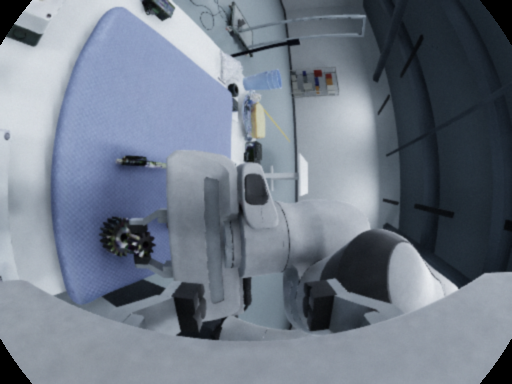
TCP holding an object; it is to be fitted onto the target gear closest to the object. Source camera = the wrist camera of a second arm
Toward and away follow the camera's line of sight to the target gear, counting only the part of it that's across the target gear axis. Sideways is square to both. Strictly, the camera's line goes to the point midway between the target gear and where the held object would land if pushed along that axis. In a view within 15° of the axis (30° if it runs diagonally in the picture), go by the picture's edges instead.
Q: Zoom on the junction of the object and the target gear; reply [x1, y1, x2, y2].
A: [80, 180, 180, 280]
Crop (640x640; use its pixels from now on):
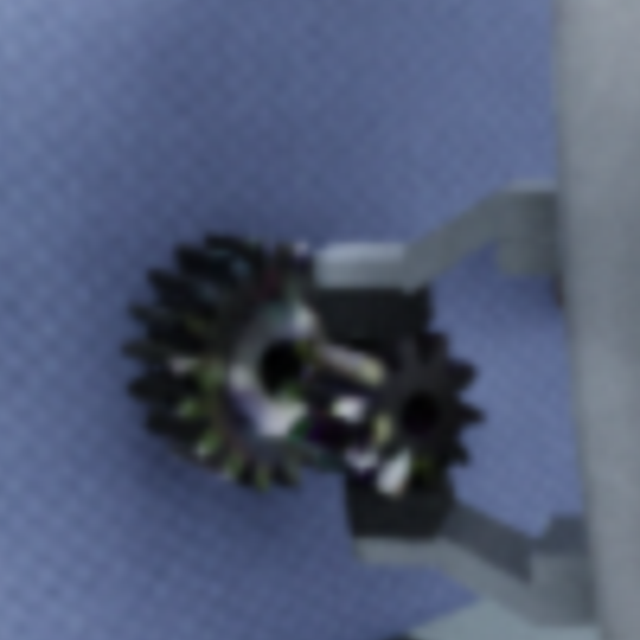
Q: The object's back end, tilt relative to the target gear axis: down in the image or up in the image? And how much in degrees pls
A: 1 degree down
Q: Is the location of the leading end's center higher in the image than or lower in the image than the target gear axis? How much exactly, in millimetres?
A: 0.9 mm lower
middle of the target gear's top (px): [285, 370]
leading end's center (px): [344, 391]
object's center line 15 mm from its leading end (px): [388, 405]
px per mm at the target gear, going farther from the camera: 4.0
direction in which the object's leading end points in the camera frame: [-0.92, 0.00, 0.39]
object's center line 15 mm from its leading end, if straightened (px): [392, 404]
